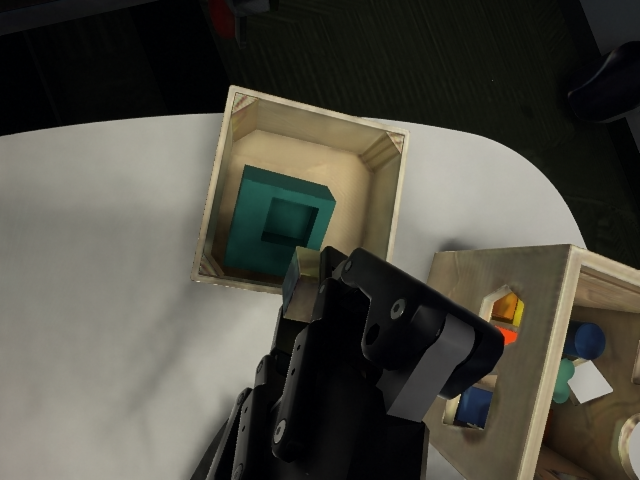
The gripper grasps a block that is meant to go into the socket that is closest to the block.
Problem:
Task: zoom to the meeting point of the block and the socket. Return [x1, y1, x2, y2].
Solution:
[230, 150, 410, 330]
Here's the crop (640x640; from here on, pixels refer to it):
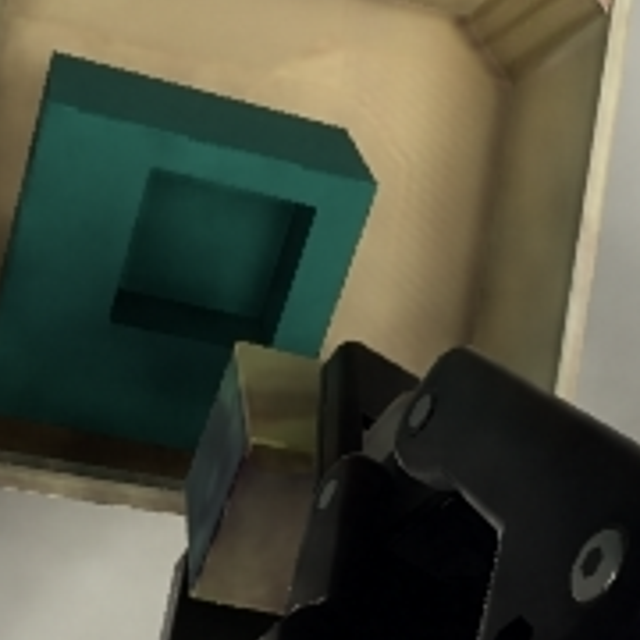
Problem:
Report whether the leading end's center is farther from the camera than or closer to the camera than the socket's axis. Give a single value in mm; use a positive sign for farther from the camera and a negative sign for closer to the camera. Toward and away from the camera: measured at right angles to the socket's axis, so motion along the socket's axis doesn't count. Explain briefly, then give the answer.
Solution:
Leading end at (294, 434), socket at (212, 265)
Gap along the axis ≈ 45.5 mm
Pushed straight in, it lands at (261, 312)
Its miss has a component of 57.5 px farther from the camera
Scale that way ≈ 4.74 px/mm
Offset = 57.5 / 4.74 = 12.1 mm
Answer: 12.1
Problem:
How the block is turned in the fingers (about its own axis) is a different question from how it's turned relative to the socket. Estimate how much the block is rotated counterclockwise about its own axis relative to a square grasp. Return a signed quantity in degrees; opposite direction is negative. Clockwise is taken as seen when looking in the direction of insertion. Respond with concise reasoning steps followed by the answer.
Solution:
Across its leading end, its midline runs from (208, 414) to (377, 453)
Square in the fingers, that would run from (217, 398) to (368, 469)
So it's rolled about 13° counterclockwise
Answer: 13
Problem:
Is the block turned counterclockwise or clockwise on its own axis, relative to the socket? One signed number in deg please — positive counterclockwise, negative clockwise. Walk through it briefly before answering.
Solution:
Across its leading end, its midline runs from (208, 414) to (377, 453)
Matched to the socket, that would run from (208, 416) to (378, 451)
So it's rolled about 2° clockwise
Answer: -2
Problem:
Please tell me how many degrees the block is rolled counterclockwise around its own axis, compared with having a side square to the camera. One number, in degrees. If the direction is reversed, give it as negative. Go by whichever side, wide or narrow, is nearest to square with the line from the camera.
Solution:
-29
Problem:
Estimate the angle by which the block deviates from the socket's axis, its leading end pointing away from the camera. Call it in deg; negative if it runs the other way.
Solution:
-2
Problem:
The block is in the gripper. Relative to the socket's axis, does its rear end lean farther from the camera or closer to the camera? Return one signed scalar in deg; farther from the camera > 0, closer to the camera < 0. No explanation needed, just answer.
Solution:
2
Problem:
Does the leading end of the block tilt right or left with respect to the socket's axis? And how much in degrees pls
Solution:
2° right
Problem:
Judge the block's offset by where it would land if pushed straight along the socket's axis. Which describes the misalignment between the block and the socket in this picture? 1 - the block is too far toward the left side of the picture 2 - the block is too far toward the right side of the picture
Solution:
2
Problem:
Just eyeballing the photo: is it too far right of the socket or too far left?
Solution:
It's too far right.
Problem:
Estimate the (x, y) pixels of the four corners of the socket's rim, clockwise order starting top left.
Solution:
(150, 166), (318, 207), (268, 355), (107, 321)
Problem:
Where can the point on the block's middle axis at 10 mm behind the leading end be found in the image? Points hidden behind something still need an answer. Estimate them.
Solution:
(301, 470)
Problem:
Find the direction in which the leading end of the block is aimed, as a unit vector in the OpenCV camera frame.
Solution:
[-0.13, -0.48, 0.87]
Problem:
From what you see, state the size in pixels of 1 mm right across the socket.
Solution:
5.3
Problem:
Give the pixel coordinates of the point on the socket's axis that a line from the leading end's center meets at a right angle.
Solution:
(236, 381)
